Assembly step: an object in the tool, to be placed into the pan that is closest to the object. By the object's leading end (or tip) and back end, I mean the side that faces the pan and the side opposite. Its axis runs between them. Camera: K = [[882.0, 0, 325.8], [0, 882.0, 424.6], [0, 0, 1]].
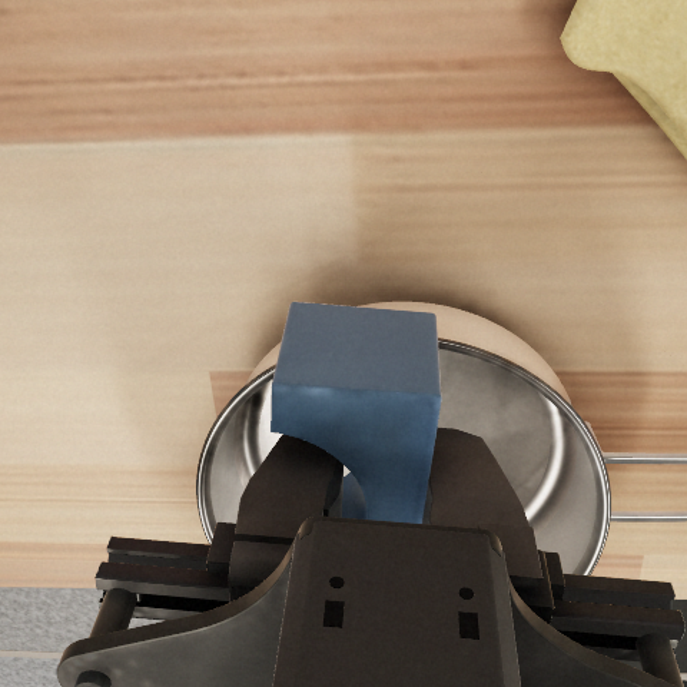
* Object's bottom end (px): (353, 426)
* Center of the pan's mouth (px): (399, 515)
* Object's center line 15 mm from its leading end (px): (349, 469)
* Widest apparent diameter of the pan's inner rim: 394 px
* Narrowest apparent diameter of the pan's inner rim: 297 px
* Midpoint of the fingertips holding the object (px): (384, 452)
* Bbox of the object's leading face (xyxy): [283, 300, 437, 532]
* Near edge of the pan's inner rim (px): (415, 345)
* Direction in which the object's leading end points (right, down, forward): [0.07, -0.60, 0.80]
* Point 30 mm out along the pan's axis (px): (395, 609)
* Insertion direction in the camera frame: [0.09, -0.58, 0.81]
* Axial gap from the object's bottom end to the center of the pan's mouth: 1.8 mm
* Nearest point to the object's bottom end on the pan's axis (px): (398, 520)
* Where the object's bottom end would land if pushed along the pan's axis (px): (353, 422)
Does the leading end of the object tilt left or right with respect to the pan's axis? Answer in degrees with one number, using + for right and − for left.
-1
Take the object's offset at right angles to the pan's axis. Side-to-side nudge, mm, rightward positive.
12.1 mm
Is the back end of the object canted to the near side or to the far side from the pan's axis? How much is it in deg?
Far side, 1°
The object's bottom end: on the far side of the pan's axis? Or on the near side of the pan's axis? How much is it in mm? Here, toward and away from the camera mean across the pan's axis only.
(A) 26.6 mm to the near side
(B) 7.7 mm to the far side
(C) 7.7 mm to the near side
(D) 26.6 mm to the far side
A
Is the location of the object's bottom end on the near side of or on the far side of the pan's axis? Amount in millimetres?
Near side, 26.6 mm
